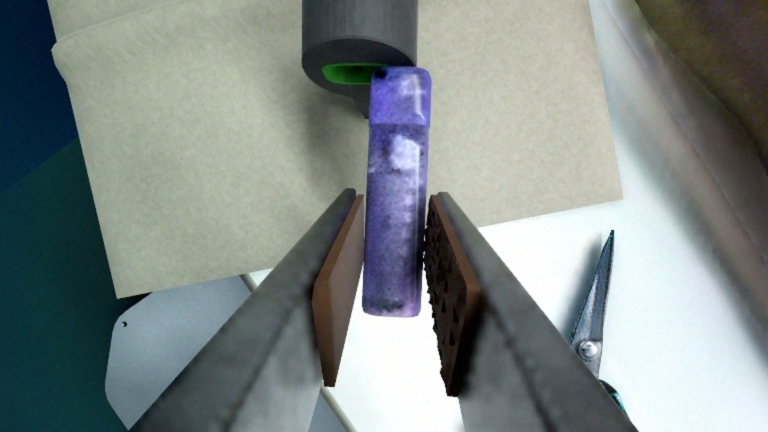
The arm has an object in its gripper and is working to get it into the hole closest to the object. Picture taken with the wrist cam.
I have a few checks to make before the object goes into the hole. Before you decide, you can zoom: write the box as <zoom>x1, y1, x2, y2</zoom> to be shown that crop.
<zoom>270, 0, 600, 330</zoom>
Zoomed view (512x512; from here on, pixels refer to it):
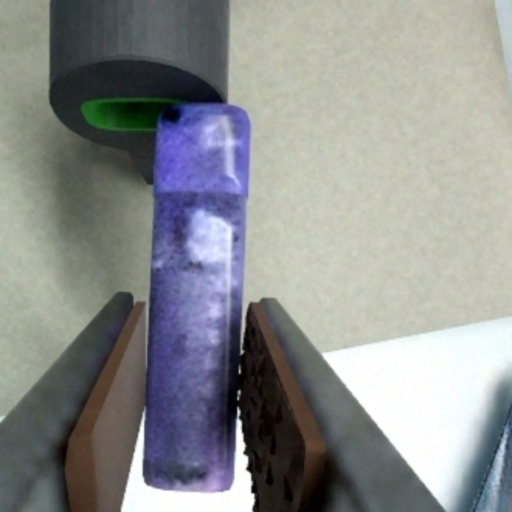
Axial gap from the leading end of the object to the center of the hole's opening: 1.0 mm
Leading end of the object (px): [204, 113]
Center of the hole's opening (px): [140, 115]
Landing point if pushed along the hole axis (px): [204, 108]
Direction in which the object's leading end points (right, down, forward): [0.04, -1.00, -0.03]
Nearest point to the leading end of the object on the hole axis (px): [140, 120]
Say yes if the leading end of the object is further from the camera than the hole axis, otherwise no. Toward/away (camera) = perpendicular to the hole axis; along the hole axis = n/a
No
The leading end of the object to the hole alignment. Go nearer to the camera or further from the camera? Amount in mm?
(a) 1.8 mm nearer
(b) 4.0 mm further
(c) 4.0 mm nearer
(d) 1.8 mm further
b
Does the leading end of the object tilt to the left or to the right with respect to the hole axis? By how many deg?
1° right
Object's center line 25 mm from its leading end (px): [199, 226]
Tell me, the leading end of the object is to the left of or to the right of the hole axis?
Right
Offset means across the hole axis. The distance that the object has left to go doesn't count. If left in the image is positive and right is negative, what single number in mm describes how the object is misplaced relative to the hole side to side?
-14.5 mm
